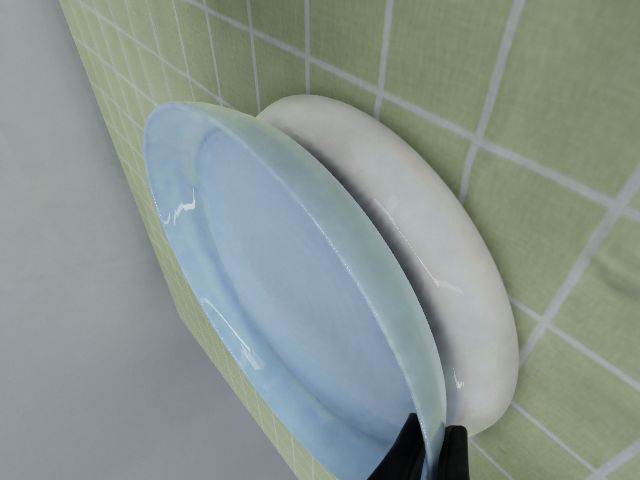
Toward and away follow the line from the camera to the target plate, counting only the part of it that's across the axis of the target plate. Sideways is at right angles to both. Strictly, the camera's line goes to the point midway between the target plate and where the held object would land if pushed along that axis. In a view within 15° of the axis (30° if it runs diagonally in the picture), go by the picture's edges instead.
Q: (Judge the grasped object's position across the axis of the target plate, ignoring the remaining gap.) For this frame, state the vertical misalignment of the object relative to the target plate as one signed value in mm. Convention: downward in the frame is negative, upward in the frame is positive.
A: +7 mm
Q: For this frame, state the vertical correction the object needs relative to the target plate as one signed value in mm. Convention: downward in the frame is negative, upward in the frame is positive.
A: -7 mm
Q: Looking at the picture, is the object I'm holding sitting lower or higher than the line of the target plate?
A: higher
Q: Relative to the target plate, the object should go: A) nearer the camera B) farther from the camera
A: B
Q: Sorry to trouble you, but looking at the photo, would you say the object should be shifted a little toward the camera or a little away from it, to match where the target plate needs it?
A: away
